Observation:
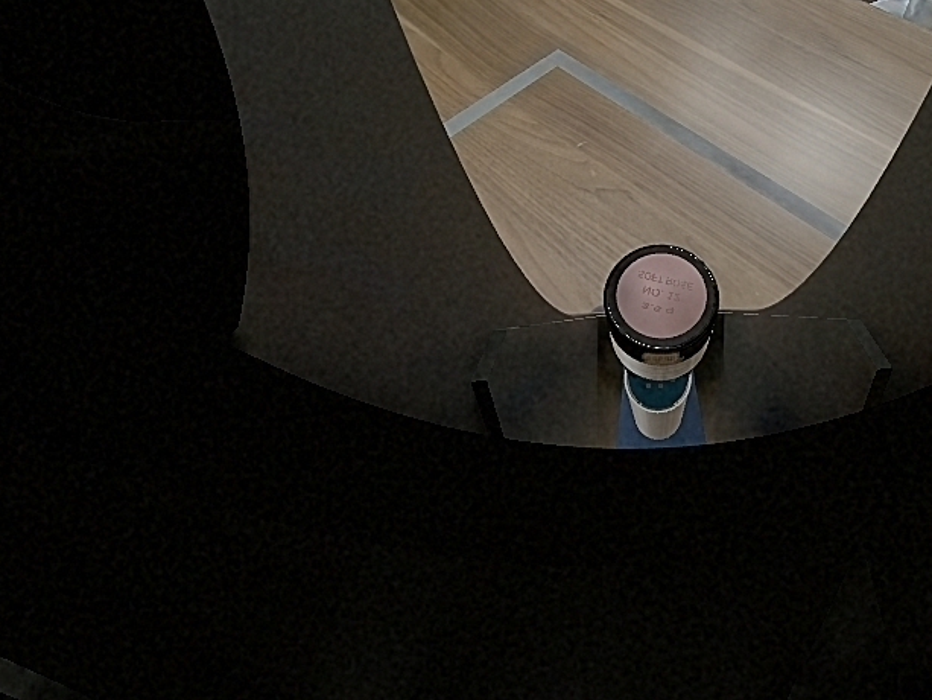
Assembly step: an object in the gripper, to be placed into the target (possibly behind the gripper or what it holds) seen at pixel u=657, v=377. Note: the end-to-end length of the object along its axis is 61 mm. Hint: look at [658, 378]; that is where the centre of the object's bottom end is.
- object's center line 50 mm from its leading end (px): [660, 316]
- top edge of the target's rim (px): [657, 346]
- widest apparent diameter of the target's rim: 64 px
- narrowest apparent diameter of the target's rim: 63 px
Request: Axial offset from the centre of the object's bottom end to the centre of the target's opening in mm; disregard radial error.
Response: Hard to tell when looking along the axis: roughly 0 to 9 mm. A side view would help.
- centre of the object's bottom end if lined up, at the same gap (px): [657, 372]
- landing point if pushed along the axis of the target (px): [658, 383]
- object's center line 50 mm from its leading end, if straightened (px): [657, 308]
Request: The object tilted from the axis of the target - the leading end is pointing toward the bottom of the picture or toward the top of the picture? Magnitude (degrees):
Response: up, 1.7°
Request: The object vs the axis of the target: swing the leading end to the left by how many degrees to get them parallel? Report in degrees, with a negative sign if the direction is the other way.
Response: -0.6
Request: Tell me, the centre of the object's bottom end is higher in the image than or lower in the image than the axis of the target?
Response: lower
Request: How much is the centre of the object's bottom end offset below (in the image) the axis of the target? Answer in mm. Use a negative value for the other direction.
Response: +1.6
